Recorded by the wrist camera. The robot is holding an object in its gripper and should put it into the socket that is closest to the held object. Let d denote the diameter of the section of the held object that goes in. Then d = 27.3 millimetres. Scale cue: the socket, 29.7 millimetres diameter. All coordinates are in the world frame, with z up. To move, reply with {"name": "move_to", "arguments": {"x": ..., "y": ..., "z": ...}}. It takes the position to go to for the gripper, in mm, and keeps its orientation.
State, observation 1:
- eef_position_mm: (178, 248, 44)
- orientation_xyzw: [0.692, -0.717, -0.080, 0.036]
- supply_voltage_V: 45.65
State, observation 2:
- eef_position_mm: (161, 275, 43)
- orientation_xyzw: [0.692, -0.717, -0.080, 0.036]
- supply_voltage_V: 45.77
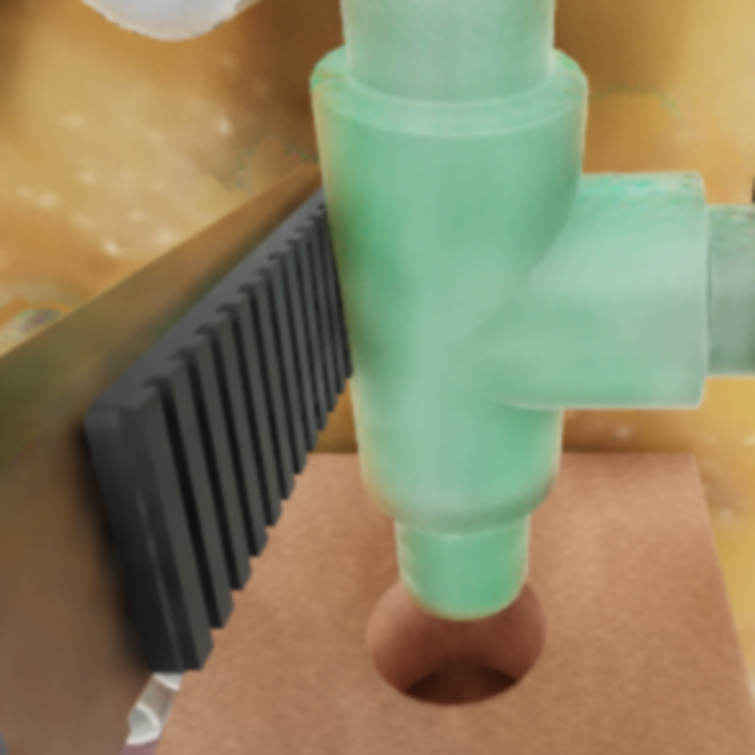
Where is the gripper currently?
(161, 275, 43)
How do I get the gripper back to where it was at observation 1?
{"name": "move_to", "arguments": {"x": 178, "y": 248, "z": 44}}
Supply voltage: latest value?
45.77 V
